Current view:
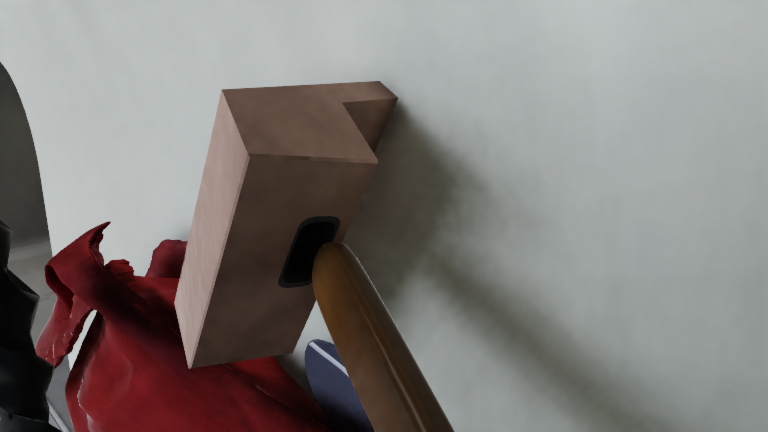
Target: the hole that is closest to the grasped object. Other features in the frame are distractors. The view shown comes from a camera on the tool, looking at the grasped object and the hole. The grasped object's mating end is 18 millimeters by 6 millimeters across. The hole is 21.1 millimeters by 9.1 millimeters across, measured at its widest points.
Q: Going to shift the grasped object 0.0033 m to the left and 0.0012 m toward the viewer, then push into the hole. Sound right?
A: No. Tilt the grasped object's rear end 4° away from the viewer, pivoting on its leading end. Then make that move, and push it straight in.
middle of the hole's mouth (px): [308, 253]
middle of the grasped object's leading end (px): [323, 253]
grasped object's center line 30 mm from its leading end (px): [370, 351]
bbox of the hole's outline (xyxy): [282, 221, 334, 283]
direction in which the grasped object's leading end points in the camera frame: [-0.40, -0.63, 0.67]
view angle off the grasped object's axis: 49°
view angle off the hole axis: 52°
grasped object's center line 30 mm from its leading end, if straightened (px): [370, 356]
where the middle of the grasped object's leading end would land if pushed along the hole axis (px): [322, 250]
